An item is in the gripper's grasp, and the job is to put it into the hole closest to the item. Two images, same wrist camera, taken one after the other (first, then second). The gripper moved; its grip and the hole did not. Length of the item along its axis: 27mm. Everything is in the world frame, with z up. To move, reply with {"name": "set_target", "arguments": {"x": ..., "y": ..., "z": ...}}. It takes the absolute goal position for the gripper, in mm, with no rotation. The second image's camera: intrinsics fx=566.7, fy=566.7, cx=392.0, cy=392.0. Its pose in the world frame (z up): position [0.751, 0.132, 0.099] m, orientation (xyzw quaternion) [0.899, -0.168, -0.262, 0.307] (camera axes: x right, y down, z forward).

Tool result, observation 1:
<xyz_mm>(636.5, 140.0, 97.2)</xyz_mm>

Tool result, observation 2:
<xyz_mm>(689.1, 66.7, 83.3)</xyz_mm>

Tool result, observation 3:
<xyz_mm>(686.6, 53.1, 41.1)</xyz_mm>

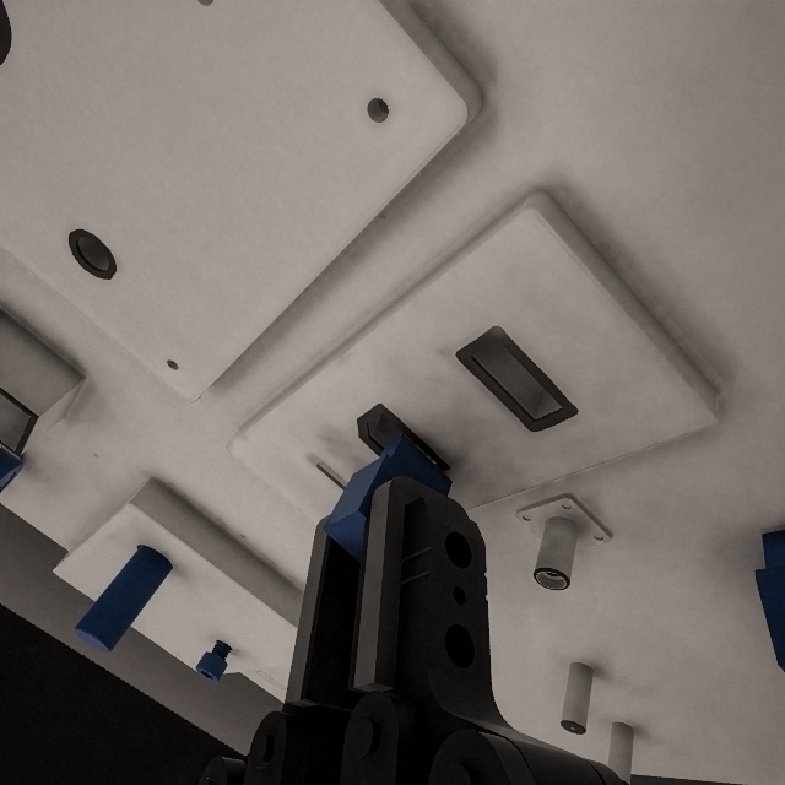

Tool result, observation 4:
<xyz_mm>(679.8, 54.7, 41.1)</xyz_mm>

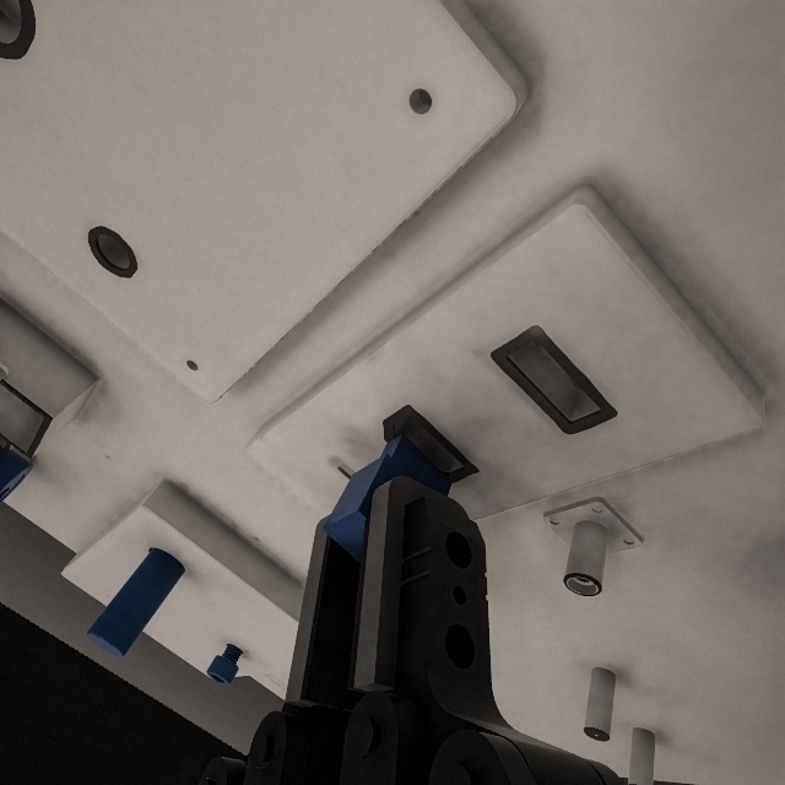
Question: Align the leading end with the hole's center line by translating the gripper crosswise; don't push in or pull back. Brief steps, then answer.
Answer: Now at (679.8, 54.7, 41.1)
Move by (2.0, 2.3, 0.0)
x: 679.8 + 2.0 = 681.8
y: 54.7 + 2.3 = 57.0
z: 41.1 + 0.0 = 41.1
So: {"name": "set_target", "arguments": {"x": 681.8, "y": 57.0, "z": 41.1}}
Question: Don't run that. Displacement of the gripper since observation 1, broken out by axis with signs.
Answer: (43.3, -85.3, -56.1)
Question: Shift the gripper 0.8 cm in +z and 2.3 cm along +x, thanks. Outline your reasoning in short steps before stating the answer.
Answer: Now at (679.8, 54.7, 41.1)
Move by (23.0, 0.0, 8.0)
x: 679.8 + 23.0 = 702.8
y: 54.7 + 0.0 = 54.7
z: 41.1 + 8.0 = 49.1
So: {"name": "set_target", "arguments": {"x": 702.8, "y": 54.7, "z": 49.1}}
